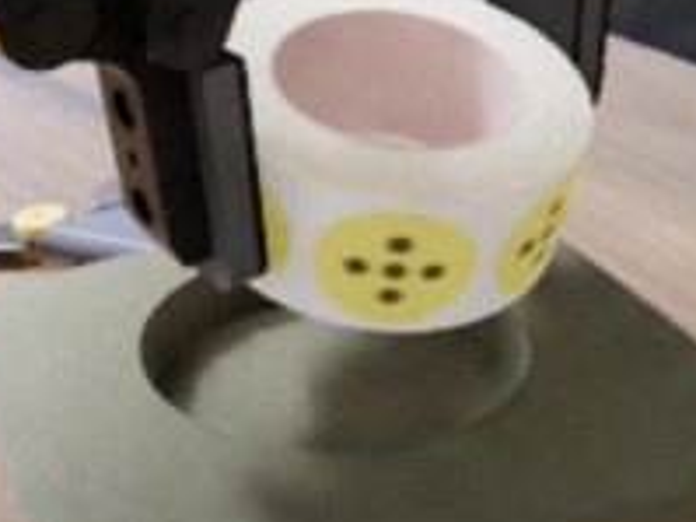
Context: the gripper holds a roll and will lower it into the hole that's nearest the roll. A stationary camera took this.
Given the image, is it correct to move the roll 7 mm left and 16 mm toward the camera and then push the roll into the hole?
No. Swing the roll's rear end 5 degrees left and 18 degrees away from the camera, pivoting on its bottom. Then make that move, and guide it straight in.
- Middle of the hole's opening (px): [334, 331]
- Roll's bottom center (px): [377, 199]
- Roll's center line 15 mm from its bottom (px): [388, 132]
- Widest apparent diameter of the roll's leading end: 360 px
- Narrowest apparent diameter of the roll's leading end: 232 px
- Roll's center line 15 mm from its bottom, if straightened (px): [379, 119]
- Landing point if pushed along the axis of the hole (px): [375, 287]
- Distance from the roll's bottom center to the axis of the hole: 18 mm
